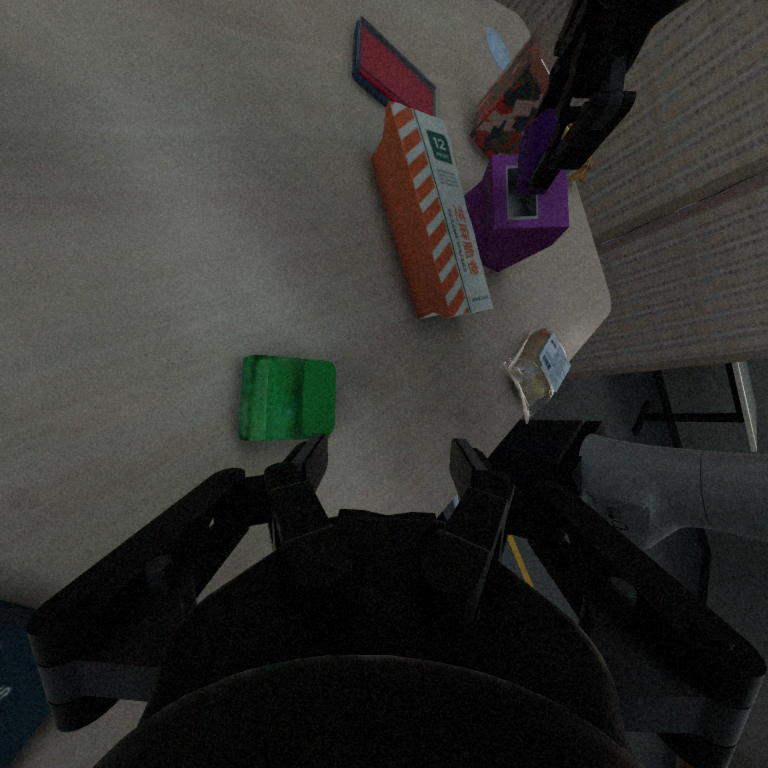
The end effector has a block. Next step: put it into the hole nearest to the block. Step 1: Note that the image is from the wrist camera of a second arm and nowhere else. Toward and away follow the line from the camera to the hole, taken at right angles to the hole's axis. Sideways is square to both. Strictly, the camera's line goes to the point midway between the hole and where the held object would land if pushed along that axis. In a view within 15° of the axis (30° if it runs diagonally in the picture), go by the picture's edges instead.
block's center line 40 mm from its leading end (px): (551, 132)
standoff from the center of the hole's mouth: 33.6 mm

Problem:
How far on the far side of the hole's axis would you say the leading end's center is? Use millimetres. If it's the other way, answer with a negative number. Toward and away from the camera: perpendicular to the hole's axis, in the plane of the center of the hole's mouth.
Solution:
-4.0

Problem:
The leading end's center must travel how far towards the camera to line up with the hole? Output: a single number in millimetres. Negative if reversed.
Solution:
-4.0

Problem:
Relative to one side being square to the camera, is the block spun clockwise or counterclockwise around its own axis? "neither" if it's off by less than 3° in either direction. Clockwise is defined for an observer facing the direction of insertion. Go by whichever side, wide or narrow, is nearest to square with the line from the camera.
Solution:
counterclockwise
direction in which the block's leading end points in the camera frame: [0.08, 0.09, 0.99]

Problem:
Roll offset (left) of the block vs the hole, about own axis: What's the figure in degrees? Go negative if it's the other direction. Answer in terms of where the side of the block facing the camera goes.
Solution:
+5
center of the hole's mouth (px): (522, 191)
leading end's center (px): (531, 169)
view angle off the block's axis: 47°
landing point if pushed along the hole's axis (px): (518, 193)
